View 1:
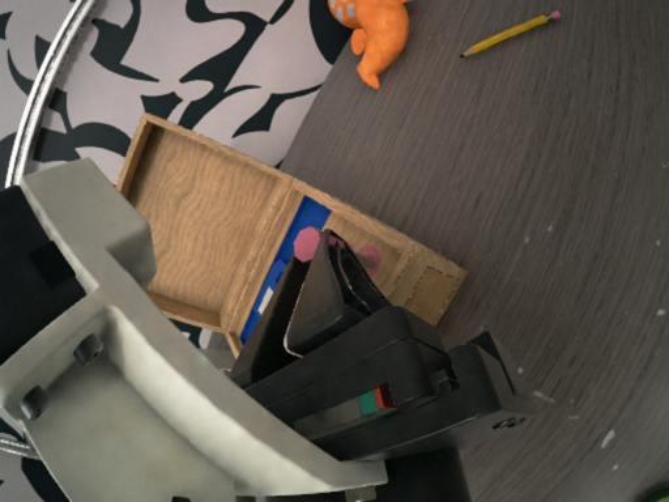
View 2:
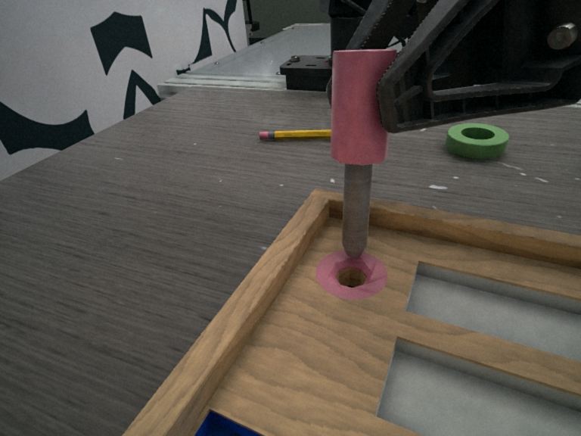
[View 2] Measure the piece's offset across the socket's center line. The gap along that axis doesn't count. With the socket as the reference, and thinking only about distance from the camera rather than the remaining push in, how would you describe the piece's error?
Further from the camera than the target
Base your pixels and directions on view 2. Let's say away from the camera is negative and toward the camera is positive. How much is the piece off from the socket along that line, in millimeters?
-6.9 mm
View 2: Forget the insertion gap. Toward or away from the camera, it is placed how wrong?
Too far away from the camera
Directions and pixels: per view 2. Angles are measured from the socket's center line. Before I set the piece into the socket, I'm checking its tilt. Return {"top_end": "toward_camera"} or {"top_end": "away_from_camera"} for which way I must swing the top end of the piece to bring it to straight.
{"top_end": "toward_camera"}
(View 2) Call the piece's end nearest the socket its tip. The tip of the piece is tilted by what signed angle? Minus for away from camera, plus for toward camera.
+10.4°
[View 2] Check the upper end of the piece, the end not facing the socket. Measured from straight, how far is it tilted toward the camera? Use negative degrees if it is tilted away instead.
-10.4°
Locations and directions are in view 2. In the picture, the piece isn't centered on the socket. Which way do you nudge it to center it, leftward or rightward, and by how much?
Leftward, 0.6 mm
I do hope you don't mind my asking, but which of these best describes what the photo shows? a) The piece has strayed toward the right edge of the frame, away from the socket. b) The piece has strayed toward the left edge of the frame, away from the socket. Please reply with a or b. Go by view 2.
a
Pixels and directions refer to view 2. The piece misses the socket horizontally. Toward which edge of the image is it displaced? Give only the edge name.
right
